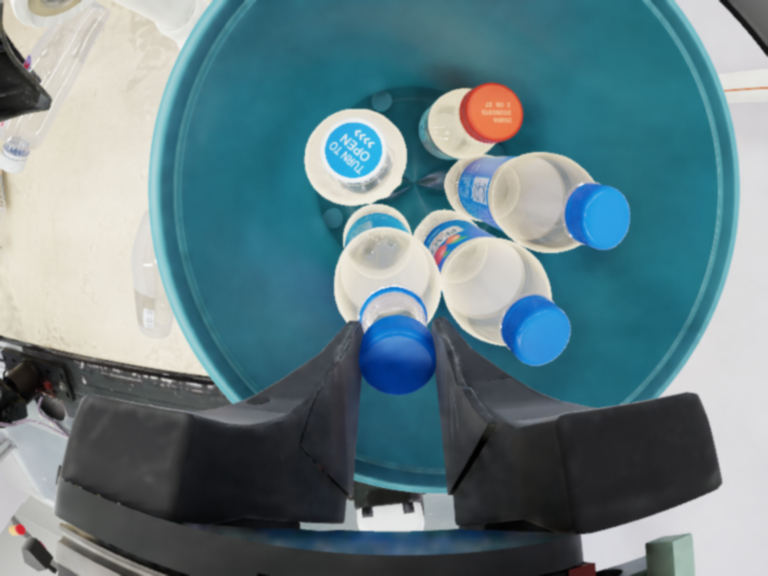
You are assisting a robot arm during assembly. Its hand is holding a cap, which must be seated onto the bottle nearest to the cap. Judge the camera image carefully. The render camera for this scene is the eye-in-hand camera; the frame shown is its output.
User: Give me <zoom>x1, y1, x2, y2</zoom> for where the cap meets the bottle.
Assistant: <zoom>340, 270, 460, 390</zoom>
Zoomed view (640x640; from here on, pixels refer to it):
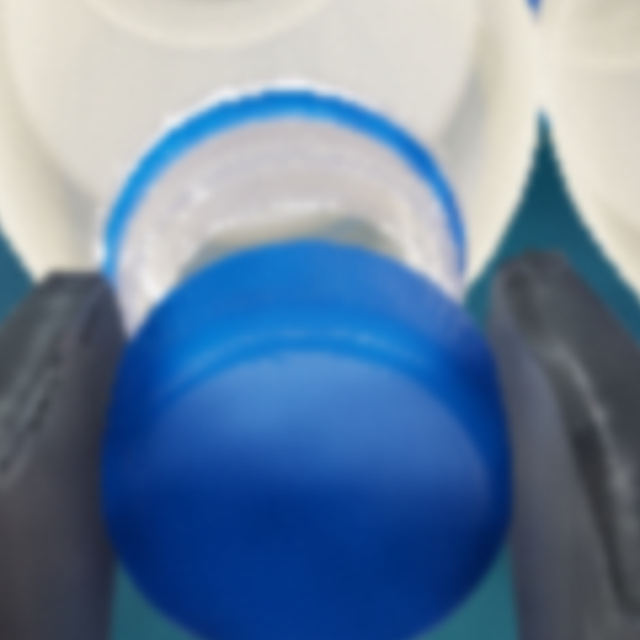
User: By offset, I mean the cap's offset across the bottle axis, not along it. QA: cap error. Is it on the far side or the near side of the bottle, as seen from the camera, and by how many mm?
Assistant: Far side, 5.3 mm
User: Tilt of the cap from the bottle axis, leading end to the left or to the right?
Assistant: Right
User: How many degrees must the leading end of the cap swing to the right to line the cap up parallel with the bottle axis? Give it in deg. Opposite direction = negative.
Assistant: -4.7
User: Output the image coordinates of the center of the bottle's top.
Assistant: [299, 339]
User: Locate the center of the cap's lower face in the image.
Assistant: [307, 424]
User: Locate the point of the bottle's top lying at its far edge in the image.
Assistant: [324, 475]
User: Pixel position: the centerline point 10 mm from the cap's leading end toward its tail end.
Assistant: [307, 486]
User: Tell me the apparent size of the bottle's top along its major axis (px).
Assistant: 319
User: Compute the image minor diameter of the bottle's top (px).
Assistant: 284
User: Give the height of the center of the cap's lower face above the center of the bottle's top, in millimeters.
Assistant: 4.1
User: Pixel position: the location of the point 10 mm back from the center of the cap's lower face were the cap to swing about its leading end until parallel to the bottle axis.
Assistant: [319, 490]
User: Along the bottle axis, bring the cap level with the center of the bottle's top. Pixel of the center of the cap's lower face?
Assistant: [302, 399]
